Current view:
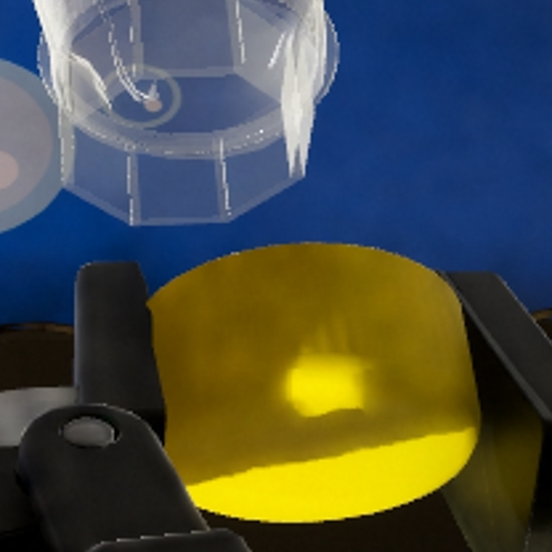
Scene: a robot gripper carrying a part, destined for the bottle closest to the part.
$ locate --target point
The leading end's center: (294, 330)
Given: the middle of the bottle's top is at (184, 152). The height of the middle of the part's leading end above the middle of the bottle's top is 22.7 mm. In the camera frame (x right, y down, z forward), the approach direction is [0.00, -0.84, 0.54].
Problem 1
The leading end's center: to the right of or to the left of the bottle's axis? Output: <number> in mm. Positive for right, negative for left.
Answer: 10.0
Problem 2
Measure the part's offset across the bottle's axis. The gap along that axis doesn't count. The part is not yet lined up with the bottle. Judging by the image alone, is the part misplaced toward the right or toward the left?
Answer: Toward the right
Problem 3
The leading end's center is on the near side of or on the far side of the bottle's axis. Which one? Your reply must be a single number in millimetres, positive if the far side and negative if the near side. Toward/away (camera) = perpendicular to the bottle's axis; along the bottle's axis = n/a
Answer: 4.3
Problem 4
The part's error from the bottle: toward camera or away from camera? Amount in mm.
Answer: Away from camera, 4.3 mm.
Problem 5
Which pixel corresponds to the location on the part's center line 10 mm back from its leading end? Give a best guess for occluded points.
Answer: (304, 412)
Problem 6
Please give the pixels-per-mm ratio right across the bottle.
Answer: 8.8
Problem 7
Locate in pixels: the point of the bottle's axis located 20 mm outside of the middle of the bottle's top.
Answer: (196, 297)
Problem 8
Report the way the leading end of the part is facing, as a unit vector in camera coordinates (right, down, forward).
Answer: [0.00, -0.85, 0.53]
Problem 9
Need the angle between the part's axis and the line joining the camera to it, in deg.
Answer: 58.9
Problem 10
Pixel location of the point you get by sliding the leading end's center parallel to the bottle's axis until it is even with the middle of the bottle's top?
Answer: (274, 165)
